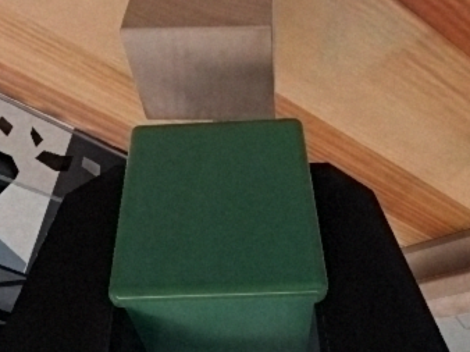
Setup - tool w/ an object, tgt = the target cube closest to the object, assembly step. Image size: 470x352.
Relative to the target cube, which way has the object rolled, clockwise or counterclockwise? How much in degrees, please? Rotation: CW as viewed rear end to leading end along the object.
2° clockwise
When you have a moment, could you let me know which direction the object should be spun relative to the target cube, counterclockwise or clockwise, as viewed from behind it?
Counterclockwise
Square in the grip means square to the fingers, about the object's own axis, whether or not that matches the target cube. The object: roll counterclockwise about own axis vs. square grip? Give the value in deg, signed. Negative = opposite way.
0
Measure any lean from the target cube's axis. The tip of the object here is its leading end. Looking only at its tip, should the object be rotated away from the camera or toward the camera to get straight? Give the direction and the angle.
Toward the camera, 2°
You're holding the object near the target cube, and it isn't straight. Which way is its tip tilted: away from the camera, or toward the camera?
away
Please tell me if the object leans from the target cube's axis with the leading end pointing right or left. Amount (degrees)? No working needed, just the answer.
5° left
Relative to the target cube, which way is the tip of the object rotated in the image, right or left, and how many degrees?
Left, 5 degrees
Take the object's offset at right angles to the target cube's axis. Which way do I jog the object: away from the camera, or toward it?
toward
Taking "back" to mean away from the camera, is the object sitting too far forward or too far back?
too far back
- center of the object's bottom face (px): (221, 167)
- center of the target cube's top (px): (202, 80)
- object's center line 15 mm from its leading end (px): (222, 245)
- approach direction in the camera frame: [0.08, -0.70, 0.71]
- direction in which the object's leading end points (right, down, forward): [-0.01, -0.68, 0.73]
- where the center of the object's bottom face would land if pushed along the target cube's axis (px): (228, 89)
